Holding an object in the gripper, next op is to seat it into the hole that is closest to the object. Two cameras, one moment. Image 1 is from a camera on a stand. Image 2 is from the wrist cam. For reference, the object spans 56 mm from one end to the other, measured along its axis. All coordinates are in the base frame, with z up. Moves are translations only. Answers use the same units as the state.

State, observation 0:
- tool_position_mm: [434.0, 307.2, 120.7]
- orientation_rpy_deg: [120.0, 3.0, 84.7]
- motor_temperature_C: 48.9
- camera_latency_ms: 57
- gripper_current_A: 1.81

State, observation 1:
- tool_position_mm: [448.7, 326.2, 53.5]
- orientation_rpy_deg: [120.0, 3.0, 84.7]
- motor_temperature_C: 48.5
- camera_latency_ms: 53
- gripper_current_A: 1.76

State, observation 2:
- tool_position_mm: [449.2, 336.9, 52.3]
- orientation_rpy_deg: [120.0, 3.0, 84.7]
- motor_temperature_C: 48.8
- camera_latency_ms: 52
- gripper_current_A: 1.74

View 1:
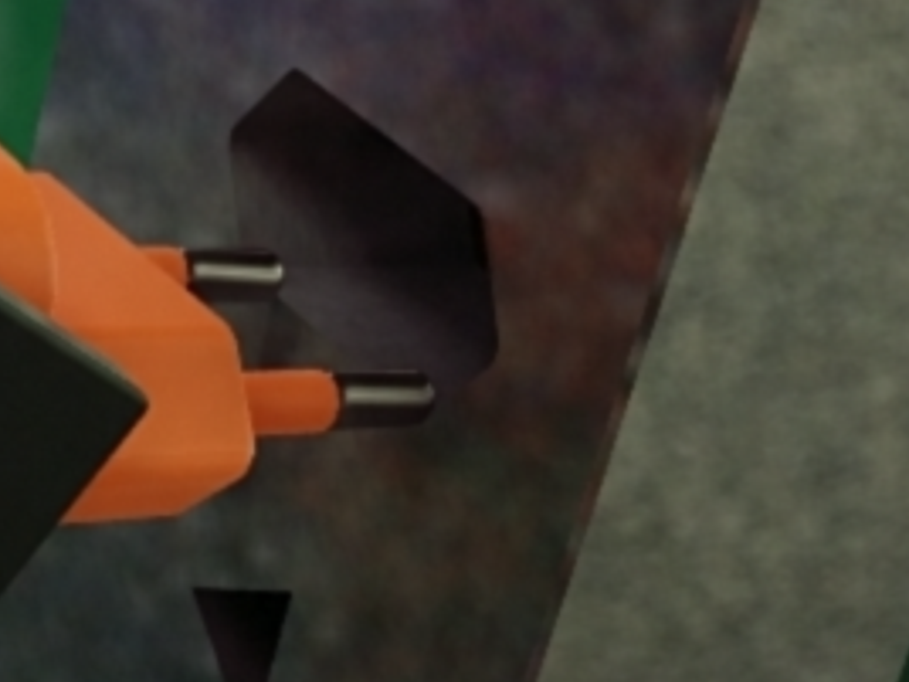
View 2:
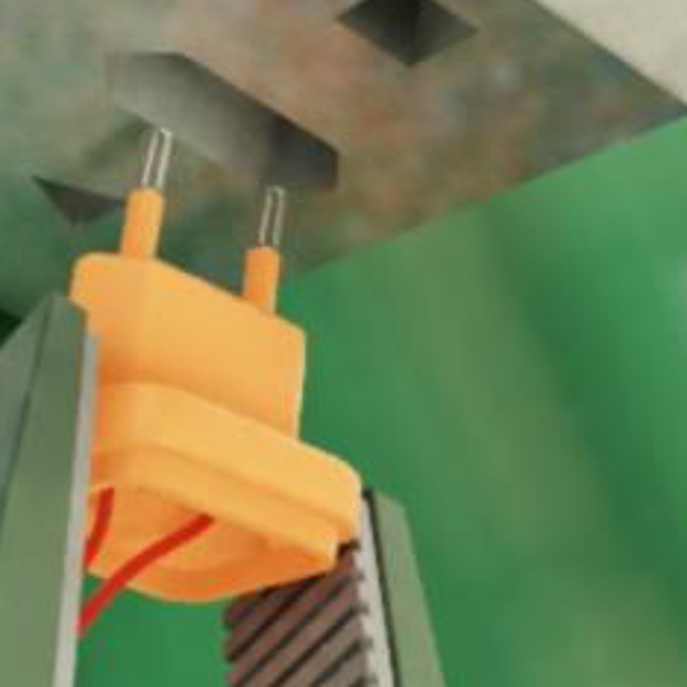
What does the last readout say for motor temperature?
48.8 C

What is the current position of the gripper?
[449.2, 336.9, 52.3]

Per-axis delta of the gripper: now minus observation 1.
[0.5, 10.7, -1.2]
